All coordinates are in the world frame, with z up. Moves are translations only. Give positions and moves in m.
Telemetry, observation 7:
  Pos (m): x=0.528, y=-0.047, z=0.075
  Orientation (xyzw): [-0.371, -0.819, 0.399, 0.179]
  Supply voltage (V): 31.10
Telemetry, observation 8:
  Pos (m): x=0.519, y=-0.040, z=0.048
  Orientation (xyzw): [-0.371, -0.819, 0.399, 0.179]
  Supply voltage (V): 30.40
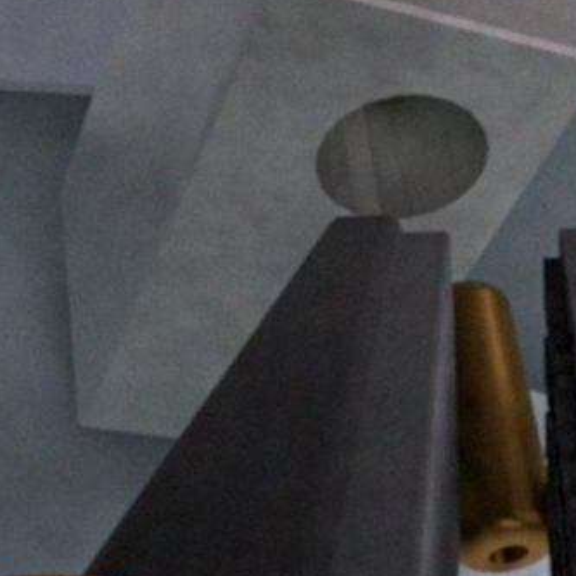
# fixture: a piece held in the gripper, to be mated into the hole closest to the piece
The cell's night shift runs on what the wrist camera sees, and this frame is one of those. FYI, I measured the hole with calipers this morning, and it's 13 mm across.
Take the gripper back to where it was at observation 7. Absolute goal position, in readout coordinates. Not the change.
x=0.528, y=-0.047, z=0.075
